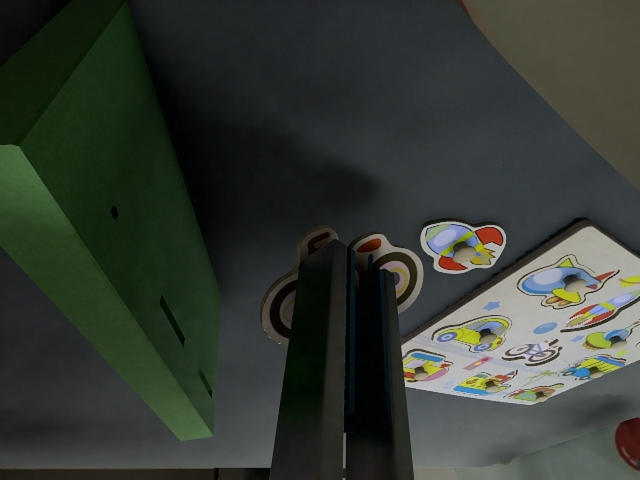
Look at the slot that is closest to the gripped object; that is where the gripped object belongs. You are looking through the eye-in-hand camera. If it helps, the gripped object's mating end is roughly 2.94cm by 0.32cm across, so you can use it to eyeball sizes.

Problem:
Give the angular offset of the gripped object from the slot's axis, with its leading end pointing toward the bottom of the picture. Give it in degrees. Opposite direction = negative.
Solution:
+8

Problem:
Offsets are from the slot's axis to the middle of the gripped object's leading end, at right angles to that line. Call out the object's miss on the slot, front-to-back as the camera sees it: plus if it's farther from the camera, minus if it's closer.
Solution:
+2.7 mm

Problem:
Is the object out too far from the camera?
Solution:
Yes

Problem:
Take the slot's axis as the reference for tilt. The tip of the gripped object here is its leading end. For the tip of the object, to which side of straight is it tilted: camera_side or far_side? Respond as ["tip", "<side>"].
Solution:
["tip", "camera_side"]

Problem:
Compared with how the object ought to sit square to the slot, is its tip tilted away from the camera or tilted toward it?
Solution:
Toward it

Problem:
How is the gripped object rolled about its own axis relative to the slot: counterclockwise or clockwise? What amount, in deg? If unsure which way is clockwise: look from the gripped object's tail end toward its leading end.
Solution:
28 degrees clockwise

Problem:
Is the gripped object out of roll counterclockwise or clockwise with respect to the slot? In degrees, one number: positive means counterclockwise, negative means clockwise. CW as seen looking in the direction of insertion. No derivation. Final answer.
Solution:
-28

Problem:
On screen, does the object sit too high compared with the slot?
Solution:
No

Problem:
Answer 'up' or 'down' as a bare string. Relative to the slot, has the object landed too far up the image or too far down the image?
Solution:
down

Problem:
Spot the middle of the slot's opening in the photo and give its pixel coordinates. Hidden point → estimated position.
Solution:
(173, 322)

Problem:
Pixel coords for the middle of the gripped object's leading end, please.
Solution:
(260, 319)

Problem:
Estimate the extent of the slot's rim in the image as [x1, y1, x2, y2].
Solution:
[159, 293, 184, 347]

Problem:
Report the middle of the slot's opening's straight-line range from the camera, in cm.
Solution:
14.5 cm

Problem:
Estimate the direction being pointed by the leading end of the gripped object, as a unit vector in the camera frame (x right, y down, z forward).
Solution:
[-0.93, 0.18, -0.34]

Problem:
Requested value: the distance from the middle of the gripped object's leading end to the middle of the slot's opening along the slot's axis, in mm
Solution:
30.4

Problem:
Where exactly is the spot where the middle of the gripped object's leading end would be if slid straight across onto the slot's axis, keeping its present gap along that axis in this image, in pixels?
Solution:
(259, 313)

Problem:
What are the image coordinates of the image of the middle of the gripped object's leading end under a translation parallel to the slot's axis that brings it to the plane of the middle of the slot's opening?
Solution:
(175, 328)
